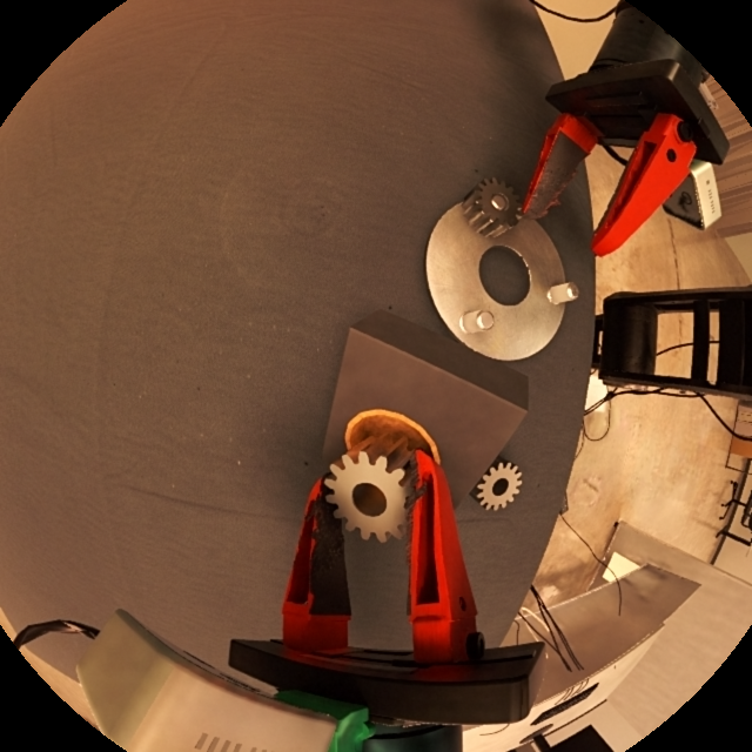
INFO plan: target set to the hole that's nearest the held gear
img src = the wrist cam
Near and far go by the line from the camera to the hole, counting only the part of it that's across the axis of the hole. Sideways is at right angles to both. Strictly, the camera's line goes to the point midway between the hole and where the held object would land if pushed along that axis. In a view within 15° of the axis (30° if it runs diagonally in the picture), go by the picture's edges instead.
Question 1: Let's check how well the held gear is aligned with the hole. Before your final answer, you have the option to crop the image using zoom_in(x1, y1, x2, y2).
zoom_in(330, 400, 490, 560)
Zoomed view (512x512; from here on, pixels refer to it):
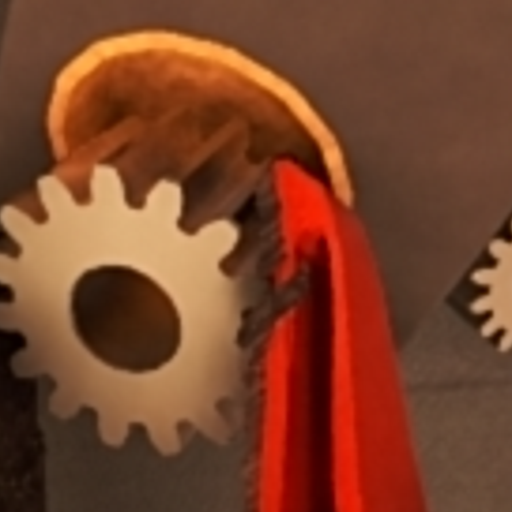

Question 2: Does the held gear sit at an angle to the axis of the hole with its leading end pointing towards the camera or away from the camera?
Away

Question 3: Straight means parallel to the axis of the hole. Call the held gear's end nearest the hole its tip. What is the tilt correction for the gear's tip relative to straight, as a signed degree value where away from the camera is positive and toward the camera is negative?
-18°

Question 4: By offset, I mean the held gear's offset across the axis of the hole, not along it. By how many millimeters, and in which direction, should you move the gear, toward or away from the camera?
3.8 mm toward the camera

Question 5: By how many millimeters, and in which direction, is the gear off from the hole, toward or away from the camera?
3.8 mm away from the camera

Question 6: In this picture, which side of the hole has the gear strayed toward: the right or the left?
It has strayed toward the right.

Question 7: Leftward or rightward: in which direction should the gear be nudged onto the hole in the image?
Leftward
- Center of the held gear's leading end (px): [197, 242]
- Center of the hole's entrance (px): [192, 172]
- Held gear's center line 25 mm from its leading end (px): [125, 317]
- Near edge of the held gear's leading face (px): [271, 134]
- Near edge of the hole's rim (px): [248, 74]
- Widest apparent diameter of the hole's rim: 291 px
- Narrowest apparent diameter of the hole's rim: 202 px
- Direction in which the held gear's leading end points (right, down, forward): [0.40, -0.10, 0.91]
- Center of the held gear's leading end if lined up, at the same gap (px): [169, 206]
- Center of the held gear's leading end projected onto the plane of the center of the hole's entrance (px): [218, 207]
